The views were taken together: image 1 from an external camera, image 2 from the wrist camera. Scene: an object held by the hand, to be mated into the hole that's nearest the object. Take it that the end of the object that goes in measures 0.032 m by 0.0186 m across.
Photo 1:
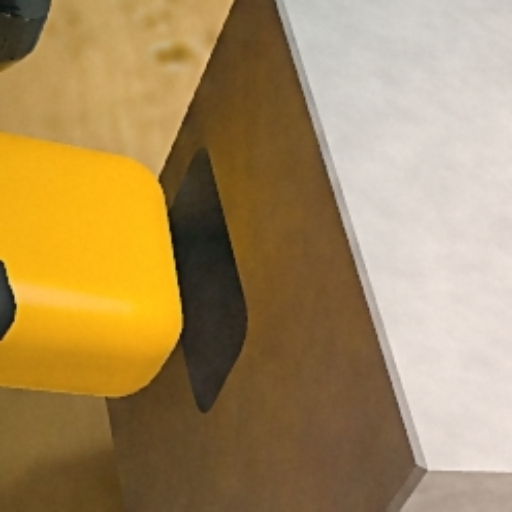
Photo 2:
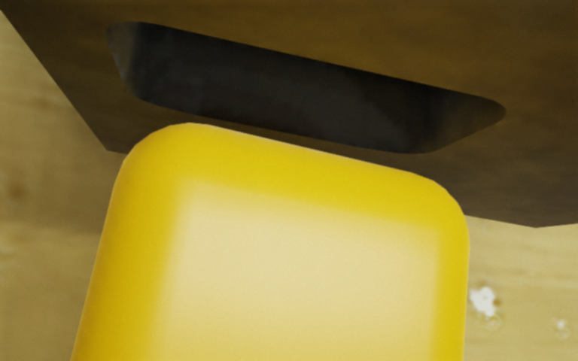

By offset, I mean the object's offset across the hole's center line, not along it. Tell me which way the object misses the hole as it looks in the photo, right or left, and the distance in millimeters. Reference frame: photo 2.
Right, 0.7 millimeters
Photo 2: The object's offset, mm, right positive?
0.7 mm
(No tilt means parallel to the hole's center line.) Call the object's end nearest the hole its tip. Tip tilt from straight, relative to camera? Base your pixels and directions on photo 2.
3° away from the camera.
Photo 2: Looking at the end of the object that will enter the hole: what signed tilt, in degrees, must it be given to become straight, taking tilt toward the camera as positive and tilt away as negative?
3°
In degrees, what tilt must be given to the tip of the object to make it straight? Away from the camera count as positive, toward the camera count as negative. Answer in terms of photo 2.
-3°
